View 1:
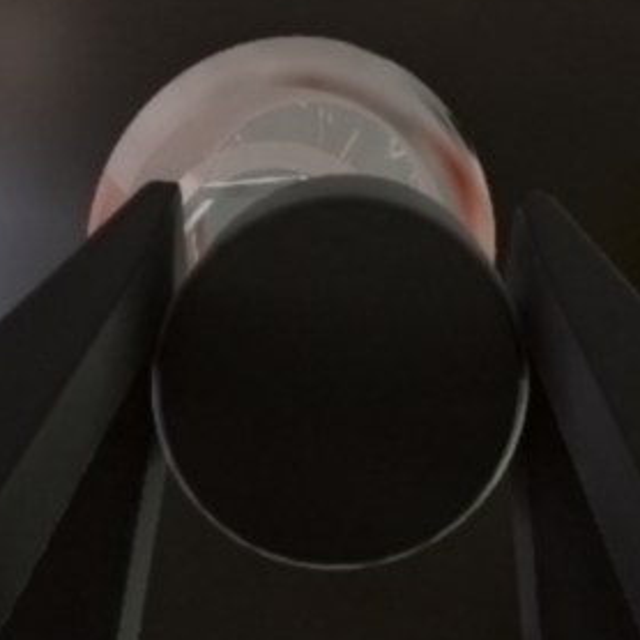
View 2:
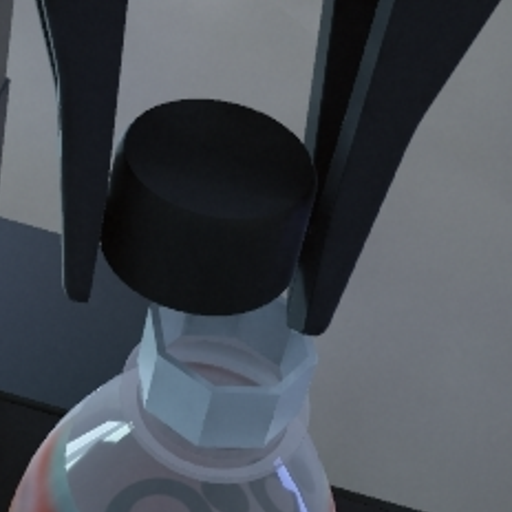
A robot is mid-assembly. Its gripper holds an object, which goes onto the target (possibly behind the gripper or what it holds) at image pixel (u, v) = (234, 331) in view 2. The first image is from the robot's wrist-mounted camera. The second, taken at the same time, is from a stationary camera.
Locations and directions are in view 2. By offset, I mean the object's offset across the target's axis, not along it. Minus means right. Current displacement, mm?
8.7 mm
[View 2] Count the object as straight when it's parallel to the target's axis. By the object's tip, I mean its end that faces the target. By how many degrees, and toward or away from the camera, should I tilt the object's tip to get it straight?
4 degrees, away from the camera.
